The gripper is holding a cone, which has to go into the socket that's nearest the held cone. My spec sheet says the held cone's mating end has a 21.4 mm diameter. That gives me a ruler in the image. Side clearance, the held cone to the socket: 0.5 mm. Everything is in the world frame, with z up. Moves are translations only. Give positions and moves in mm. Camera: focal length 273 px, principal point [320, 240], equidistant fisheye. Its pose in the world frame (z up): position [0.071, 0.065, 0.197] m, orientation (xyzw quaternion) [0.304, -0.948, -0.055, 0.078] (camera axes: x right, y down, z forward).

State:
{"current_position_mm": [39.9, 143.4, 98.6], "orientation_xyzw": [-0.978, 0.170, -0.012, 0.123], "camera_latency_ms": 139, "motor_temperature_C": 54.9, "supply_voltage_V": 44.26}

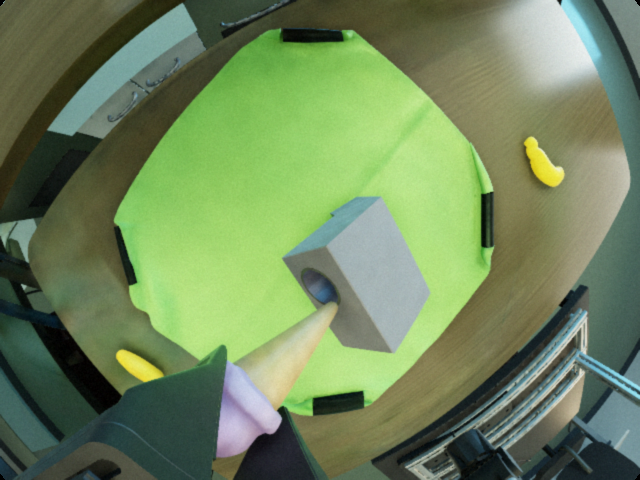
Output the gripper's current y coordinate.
143.4
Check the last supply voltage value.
44.26 V
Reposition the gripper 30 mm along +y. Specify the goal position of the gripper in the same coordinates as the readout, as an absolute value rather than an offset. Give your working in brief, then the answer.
Now at [39.9, 143.4, 98.6]
Move by [0.0, 30.0, 0.0]
x: 39.9 + 0.0 = 39.9
y: 143.4 + 30.0 = 173.4
z: 98.6 + 0.0 = 98.6
Answer: [39.9, 173.4, 98.6]
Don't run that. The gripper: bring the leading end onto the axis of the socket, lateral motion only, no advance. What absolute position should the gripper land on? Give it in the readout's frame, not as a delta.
[49.6, 144.2, 92.5]
